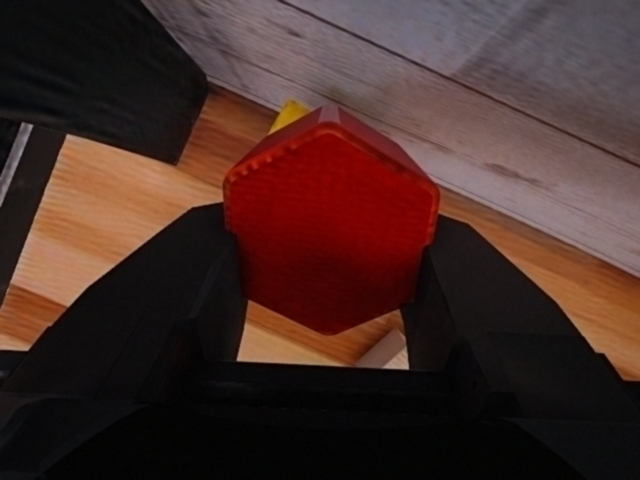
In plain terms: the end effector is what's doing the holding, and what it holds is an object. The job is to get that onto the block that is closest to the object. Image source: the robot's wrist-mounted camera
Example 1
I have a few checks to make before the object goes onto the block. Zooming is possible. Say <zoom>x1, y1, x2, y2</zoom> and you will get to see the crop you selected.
<zoom>200, 0, 540, 340</zoom>
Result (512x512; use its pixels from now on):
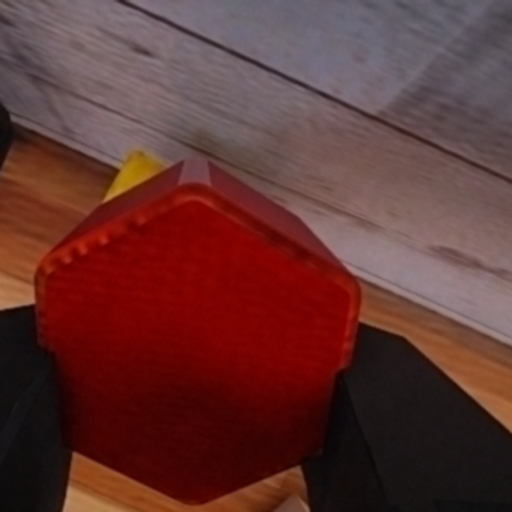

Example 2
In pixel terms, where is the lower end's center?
(194, 276)

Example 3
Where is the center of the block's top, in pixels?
(159, 249)

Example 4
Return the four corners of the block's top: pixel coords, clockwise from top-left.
(132, 146), (258, 220), (184, 349), (60, 278)

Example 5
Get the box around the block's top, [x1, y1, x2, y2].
[60, 146, 258, 349]

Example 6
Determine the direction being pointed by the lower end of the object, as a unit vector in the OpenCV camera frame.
[0.03, -0.40, 0.92]

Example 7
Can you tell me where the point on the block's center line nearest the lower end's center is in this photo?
(157, 245)

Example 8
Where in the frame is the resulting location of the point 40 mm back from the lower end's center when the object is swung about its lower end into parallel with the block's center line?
(203, 259)

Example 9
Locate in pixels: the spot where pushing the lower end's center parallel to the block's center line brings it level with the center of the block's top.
(194, 278)

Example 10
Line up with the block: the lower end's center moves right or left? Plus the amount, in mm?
left, 6.8 mm

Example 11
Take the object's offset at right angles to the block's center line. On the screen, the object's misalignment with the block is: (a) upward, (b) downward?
(b) downward

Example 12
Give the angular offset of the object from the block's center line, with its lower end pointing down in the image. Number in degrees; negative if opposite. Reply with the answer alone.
-18

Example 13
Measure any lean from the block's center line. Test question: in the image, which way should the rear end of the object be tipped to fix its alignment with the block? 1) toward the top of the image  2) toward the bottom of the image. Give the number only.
1

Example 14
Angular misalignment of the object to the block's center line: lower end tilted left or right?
right

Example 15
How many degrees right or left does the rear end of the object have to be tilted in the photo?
2° right.
